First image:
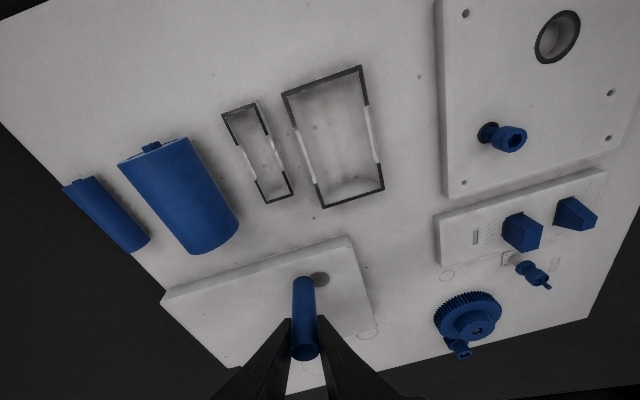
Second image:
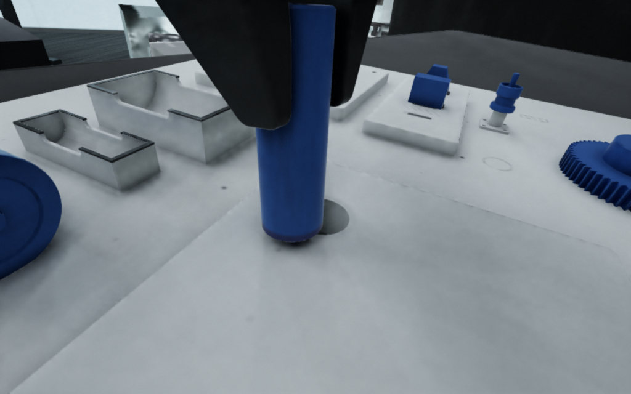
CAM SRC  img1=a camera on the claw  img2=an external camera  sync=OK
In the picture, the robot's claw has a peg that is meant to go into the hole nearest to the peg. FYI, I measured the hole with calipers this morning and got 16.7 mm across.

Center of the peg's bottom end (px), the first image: (303, 283)
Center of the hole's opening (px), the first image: (318, 279)
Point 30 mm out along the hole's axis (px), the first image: (322, 316)
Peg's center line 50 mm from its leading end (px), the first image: (305, 353)
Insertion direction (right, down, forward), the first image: [-0.09, -0.47, 0.88]
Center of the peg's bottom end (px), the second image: (292, 223)
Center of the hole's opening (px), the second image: (320, 215)
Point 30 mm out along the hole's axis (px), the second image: (334, 117)
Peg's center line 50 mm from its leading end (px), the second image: (293, 3)
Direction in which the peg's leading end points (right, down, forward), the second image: [-0.04, 0.85, 0.53]
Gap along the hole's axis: 3 mm
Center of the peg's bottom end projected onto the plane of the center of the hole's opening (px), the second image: (291, 232)
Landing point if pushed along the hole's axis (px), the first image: (303, 280)

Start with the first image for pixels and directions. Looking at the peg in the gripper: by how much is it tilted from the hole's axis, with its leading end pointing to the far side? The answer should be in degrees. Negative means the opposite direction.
4

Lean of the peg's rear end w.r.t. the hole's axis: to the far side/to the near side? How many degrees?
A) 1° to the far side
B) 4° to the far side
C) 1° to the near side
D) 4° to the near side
D

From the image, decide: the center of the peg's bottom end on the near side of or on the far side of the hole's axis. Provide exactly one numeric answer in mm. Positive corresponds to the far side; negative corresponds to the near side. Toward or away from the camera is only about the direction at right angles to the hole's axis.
-1

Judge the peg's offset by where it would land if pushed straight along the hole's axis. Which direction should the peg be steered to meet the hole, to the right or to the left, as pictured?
It should be steered to the right.

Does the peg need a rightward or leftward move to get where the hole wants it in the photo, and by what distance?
Rightward, 12 mm

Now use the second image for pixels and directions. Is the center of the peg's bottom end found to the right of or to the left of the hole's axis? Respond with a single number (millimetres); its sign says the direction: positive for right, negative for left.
-8

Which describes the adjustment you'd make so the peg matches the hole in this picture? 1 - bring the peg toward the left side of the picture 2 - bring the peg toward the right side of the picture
2
